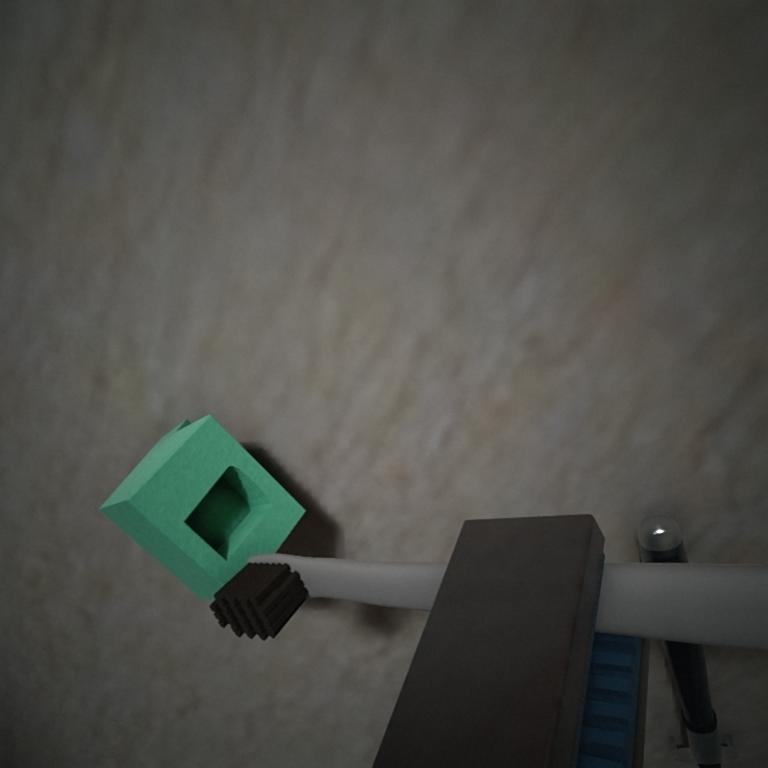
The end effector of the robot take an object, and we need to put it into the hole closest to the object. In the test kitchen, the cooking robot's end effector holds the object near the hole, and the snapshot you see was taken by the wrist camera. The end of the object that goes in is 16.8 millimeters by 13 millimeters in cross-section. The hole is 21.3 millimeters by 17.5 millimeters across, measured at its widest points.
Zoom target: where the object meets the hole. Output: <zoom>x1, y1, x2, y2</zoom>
<zoom>30, 358, 440, 768</zoom>
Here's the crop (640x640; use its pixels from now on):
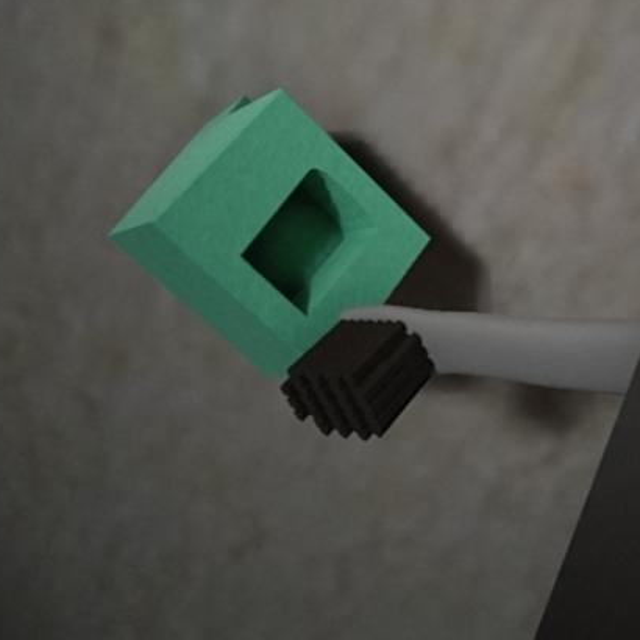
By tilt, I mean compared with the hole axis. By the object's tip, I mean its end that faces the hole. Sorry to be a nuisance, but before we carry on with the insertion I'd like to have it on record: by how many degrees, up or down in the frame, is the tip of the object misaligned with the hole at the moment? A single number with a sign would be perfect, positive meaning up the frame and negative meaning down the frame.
+3°
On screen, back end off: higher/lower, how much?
Lower, 3°
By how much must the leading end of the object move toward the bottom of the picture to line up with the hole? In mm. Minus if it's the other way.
-20.8
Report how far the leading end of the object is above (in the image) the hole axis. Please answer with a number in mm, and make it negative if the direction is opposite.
-20.8
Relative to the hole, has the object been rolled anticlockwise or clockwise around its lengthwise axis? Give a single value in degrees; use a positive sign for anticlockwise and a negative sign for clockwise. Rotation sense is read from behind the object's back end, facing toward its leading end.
-14
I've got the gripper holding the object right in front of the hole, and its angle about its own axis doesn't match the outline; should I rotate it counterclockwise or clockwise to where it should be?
Rotate it 14° counterclockwise.
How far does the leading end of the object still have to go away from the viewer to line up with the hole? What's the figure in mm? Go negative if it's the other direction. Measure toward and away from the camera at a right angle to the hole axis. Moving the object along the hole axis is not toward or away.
+3.7
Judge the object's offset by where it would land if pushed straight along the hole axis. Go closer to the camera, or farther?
Farther.
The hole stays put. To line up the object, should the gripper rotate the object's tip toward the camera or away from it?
Rotate the tip 14° away from the camera.
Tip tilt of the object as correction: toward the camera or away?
As correction, the tip should be tilted 14° away from the camera.
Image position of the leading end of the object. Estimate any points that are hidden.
x=319, y=366
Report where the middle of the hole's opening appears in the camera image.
x=313, y=238
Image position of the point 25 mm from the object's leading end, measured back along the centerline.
x=428, y=373
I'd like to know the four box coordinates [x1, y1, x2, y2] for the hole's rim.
[236, 161, 382, 320]
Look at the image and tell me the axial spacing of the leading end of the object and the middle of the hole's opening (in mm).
10.4
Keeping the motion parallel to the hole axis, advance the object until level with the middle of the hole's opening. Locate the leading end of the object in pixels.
x=293, y=364
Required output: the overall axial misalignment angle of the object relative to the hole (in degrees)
14
